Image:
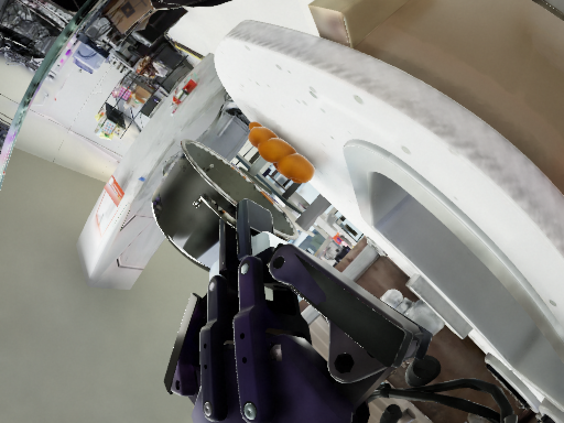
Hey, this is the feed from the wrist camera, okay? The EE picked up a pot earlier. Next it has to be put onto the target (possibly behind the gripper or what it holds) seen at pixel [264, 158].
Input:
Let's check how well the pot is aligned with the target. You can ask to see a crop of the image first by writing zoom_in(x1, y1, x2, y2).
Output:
zoom_in(150, 110, 320, 280)
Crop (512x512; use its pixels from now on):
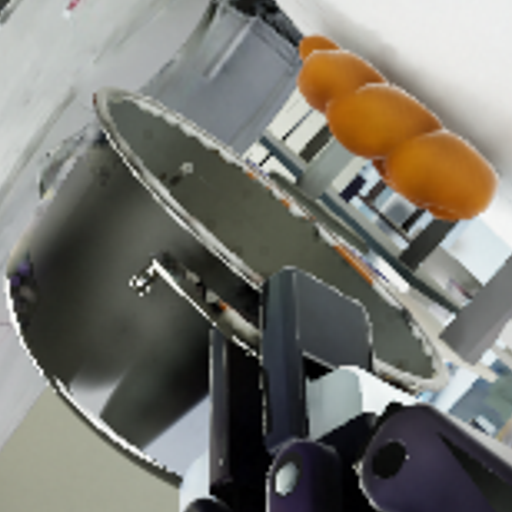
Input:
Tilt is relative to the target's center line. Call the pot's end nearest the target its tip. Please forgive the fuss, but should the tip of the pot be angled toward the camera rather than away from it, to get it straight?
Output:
No
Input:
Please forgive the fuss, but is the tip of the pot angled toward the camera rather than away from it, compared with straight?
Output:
Yes
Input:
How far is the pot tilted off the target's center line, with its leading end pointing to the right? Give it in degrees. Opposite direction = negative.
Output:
-1
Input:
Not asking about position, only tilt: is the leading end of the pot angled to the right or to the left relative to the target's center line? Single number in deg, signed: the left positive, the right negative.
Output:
1
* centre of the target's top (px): (345, 145)
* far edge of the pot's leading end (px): (300, 203)
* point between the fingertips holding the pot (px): (295, 319)
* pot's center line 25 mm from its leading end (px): (228, 290)
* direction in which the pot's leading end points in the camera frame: [0.66, -0.73, -0.15]
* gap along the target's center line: 0.0298 m
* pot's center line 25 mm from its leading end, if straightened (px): (226, 290)
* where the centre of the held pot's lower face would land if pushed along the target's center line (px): (349, 149)
